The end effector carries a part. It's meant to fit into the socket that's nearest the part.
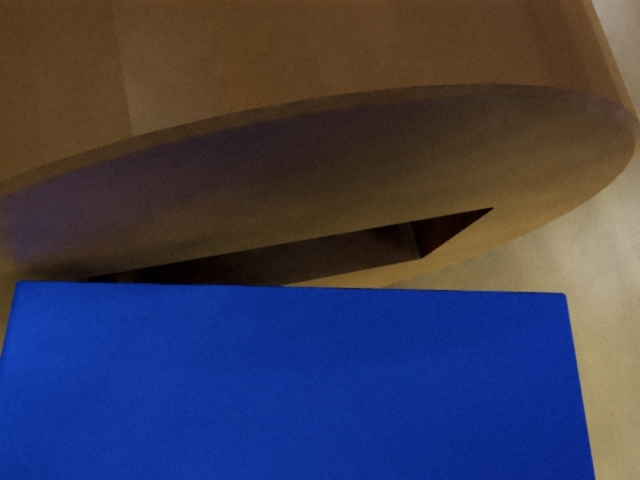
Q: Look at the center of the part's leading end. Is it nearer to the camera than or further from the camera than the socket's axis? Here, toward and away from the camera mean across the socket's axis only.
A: nearer
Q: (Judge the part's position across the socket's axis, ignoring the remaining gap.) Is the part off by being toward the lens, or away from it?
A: Toward the lens, 14 mm.
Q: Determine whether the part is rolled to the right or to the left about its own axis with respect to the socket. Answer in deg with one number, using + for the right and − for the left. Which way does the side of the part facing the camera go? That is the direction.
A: -6.9
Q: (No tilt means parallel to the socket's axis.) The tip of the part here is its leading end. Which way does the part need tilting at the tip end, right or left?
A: Left
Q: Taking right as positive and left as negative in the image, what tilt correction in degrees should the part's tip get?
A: -13.3°
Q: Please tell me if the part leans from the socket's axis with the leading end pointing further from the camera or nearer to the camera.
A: further
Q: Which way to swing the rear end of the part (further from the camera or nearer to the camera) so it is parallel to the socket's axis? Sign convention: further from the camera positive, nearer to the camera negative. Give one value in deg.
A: 8.1
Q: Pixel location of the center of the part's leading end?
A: (295, 320)
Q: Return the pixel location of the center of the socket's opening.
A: (280, 268)
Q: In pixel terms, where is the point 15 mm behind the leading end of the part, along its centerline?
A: (292, 434)
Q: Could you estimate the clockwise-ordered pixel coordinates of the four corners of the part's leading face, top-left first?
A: (12, 279), (569, 292), (483, 347), (95, 340)
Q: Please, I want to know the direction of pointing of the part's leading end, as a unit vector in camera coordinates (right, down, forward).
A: [0.00, -0.93, 0.38]
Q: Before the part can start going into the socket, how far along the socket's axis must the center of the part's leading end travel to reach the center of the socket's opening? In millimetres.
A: 10 mm
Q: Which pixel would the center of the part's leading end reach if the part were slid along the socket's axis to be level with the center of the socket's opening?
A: (279, 248)
